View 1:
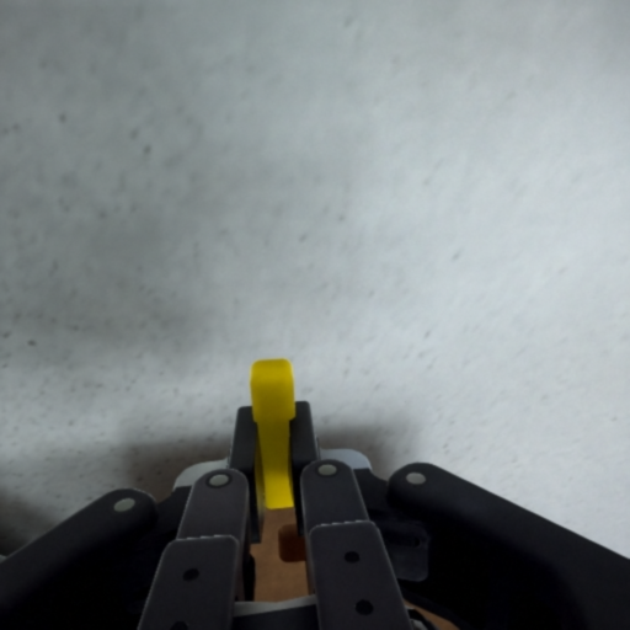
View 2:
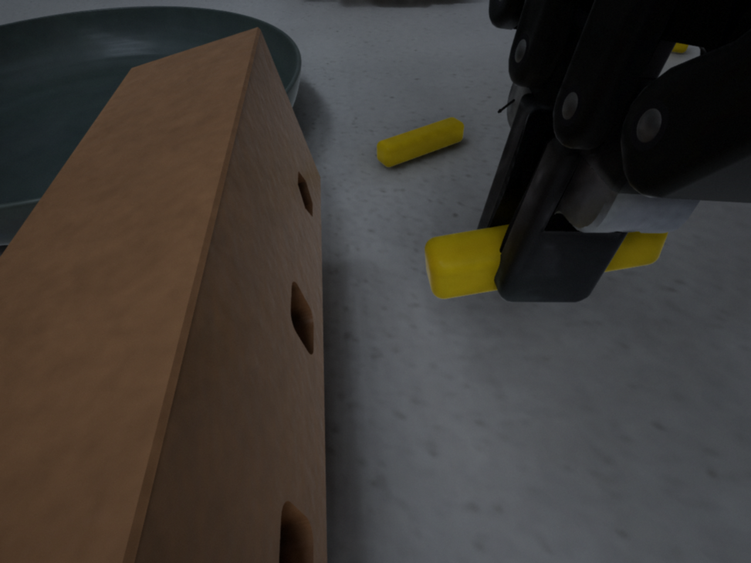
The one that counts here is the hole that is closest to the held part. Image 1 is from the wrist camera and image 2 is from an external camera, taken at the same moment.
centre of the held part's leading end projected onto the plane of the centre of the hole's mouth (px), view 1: (283, 543)
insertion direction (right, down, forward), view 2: [-0.96, 0.24, 0.12]
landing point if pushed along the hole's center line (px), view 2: (303, 301)
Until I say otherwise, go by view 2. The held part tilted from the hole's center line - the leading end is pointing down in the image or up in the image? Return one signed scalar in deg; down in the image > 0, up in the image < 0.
-4
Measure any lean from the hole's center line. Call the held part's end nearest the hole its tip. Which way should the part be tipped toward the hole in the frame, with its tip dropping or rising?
dropping
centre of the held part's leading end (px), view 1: (280, 496)
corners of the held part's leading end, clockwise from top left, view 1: (263, 484), (296, 481), (298, 509), (264, 512)
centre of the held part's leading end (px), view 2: (427, 270)
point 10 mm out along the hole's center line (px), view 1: (297, 527)
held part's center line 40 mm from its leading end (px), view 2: (599, 240)
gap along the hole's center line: 30.6 mm
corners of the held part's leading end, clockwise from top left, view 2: (422, 236), (430, 269), (433, 303), (425, 270)
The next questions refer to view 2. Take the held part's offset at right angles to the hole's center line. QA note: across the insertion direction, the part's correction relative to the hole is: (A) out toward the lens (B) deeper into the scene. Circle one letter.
A
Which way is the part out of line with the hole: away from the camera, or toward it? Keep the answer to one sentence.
It is out of line away from the camera.
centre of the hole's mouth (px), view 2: (302, 317)
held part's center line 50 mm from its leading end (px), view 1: (271, 375)
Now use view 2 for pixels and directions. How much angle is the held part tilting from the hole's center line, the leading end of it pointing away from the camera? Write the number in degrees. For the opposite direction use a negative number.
-5
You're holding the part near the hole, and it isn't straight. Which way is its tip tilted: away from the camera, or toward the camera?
toward
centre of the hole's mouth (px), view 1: (297, 542)
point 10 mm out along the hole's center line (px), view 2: (344, 307)
